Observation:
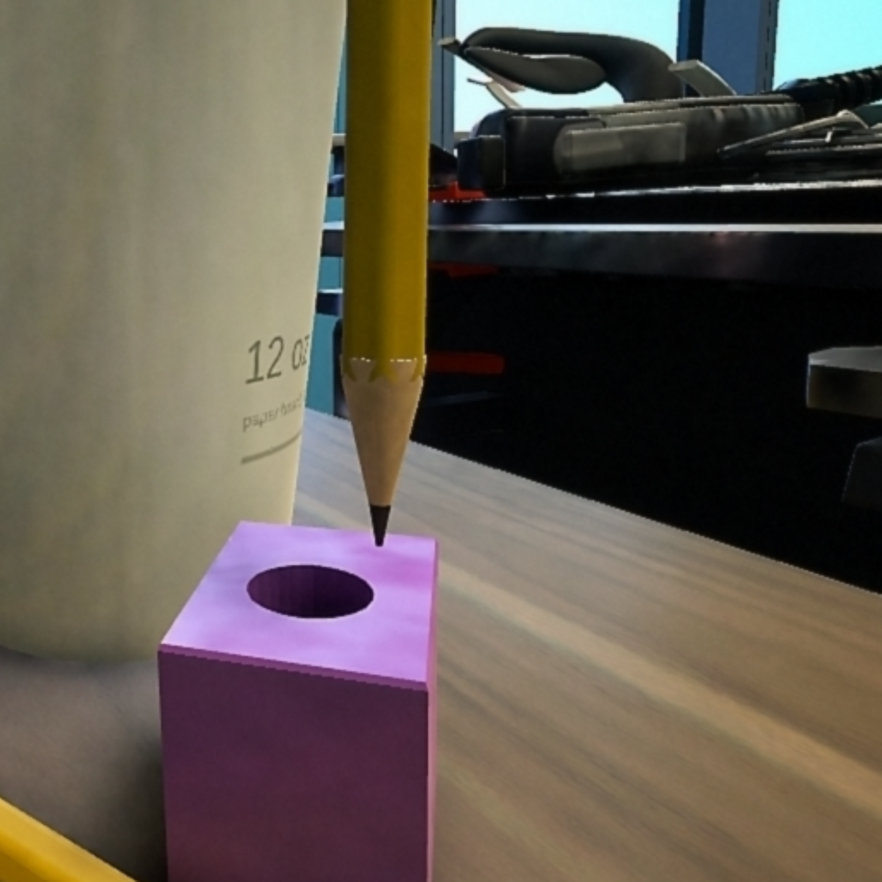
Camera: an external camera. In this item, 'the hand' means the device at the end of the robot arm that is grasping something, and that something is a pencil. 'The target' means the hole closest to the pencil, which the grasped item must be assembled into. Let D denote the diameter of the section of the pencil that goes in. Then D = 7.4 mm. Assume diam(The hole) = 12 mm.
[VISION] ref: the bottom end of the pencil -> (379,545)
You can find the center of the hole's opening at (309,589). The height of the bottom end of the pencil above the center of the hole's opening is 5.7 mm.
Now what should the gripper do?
Swing the pencil's upper end 4 degrees closer to the camera, pivoting on its lower end. Shift the pencil 6 mm left and 2 mm farther from the camera. Then slide it straight in.
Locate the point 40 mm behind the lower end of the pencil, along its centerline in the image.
(386,98)
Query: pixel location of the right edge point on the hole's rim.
(374,594)
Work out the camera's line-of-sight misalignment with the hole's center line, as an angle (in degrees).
65 degrees
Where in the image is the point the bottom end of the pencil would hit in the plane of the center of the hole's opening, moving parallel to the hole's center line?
(379,604)
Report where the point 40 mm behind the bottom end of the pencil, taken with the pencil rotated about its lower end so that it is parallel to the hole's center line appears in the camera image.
(377,95)
